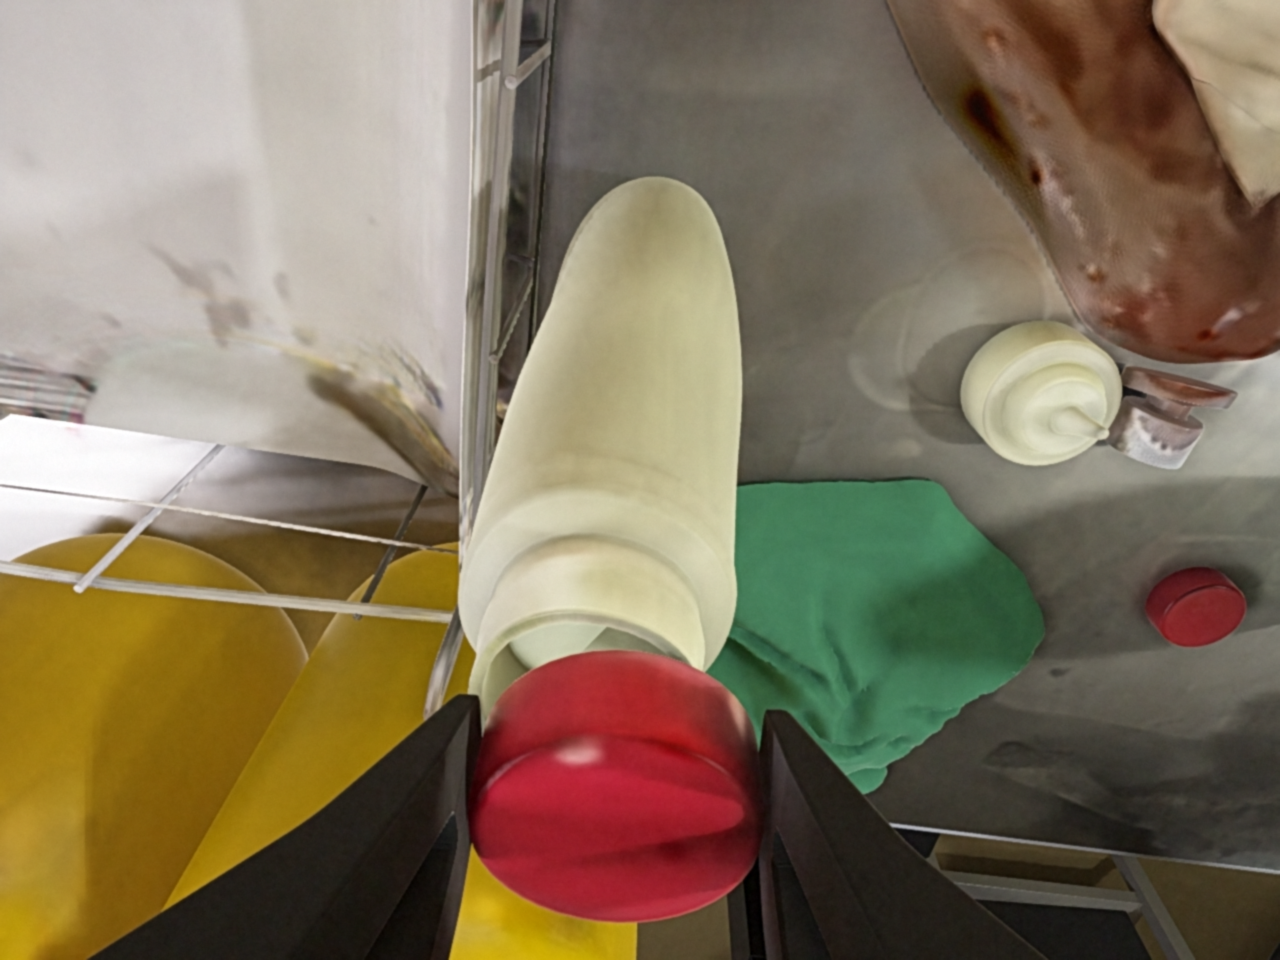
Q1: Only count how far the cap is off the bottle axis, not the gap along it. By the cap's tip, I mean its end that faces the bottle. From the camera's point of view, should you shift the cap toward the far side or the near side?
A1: The near side

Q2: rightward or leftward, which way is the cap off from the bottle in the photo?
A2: rightward

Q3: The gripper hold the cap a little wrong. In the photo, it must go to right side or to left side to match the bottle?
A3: Left side

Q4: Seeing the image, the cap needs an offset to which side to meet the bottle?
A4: The left
